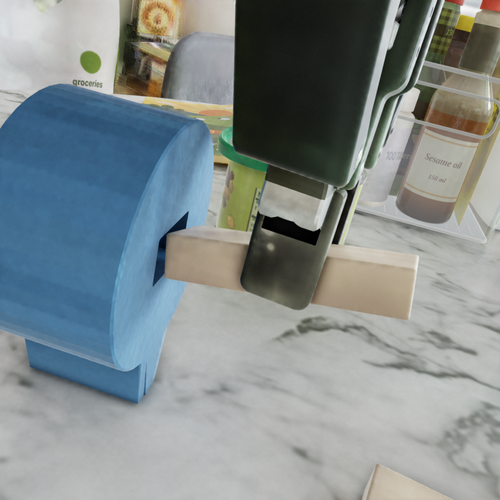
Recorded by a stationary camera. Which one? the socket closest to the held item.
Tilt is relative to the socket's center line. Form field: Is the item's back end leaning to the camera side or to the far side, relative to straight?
The back end leans 12° to the camera side.
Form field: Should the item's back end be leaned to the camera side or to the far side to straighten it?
The back end should be leaned 12° to the far side.
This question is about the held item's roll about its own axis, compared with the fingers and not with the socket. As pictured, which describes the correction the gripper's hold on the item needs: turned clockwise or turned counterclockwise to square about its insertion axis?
It needs to be turned counterclockwise.
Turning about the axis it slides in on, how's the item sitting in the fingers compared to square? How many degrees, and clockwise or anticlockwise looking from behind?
7 degrees clockwise
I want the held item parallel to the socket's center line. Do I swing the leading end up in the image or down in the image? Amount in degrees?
7 deg up
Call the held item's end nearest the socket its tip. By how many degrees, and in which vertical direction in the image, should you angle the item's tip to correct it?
7° up
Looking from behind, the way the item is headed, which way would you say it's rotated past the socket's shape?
Clockwise.
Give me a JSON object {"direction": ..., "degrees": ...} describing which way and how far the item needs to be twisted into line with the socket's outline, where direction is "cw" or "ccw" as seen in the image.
{"direction": "ccw", "degrees": 13}
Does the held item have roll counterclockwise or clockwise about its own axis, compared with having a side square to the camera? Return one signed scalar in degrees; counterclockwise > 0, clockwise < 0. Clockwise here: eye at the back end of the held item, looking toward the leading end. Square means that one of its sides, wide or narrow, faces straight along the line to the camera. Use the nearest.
13
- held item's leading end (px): (181, 250)
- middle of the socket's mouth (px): (171, 247)
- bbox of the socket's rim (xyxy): [152, 210, 189, 287]
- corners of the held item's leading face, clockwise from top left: (165, 233), (198, 224), (196, 264), (163, 278)
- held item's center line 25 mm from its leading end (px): (251, 260)
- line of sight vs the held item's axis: 65 deg
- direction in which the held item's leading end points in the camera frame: [-0.94, -0.14, 0.31]
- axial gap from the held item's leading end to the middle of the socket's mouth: 4 mm
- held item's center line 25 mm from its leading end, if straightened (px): (252, 271)
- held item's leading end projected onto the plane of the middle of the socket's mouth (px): (171, 246)
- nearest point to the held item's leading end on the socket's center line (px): (181, 250)
